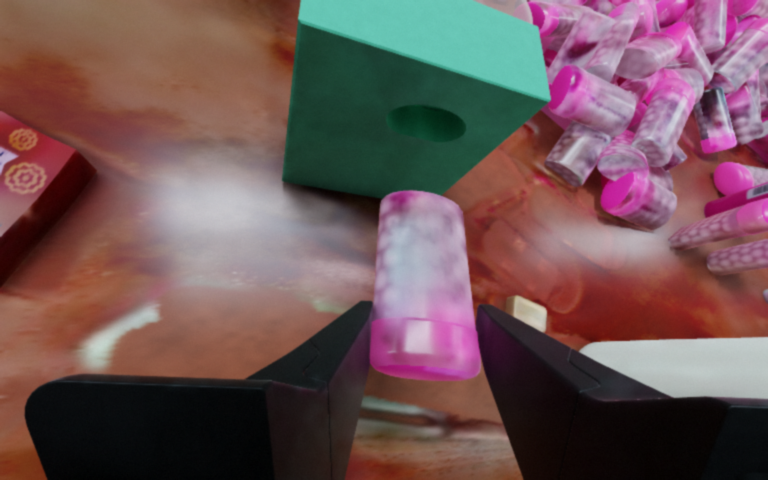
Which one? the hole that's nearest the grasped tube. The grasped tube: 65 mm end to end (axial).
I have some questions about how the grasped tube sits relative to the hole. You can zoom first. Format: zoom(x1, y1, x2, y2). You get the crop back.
zoom(230, 10, 630, 410)
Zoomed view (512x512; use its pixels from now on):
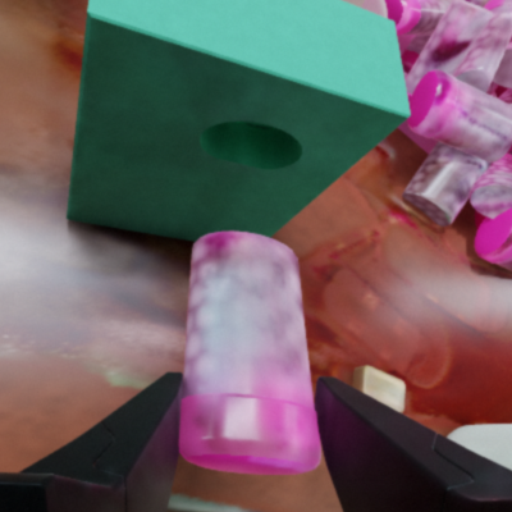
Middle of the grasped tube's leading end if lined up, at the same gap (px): (255, 245)
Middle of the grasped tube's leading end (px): (247, 251)
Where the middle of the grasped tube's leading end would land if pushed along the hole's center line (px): (246, 154)

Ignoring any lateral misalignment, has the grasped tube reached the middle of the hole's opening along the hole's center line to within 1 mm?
No
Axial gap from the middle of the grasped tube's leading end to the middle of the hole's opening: 37 mm
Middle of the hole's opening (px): (253, 145)
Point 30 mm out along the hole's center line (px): (255, 225)
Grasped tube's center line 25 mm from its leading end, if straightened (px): (249, 328)

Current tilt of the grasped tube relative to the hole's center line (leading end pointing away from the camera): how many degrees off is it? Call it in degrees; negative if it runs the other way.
12

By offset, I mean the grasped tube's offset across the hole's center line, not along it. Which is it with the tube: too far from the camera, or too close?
Too far from the camera, 4 mm.

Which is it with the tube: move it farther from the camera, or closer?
Move it closer to the camera, 4 mm.
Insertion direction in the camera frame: [0.02, -0.95, 0.32]
